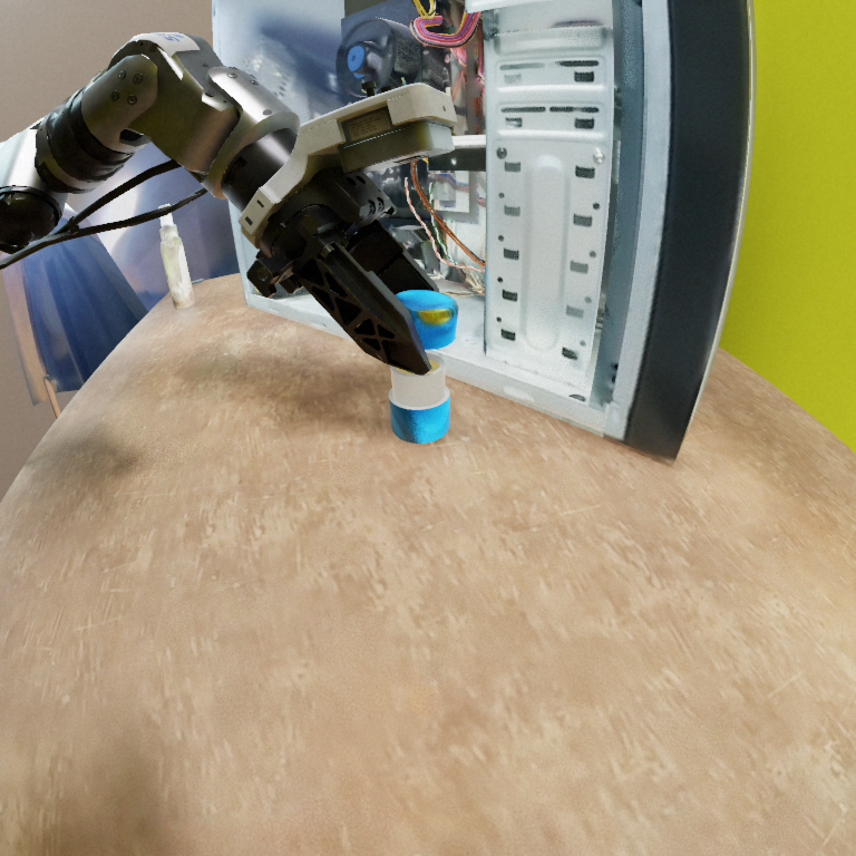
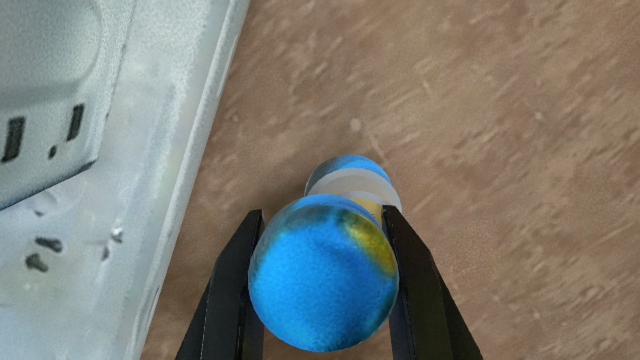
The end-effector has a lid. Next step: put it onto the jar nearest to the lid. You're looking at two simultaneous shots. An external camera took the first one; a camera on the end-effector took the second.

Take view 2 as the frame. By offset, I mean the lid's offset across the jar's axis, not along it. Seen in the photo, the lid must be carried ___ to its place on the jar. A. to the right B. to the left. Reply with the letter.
A

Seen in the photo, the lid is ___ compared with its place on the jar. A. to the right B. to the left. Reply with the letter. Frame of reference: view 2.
B

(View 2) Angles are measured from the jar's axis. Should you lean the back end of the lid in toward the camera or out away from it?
away

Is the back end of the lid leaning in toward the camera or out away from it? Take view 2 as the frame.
toward
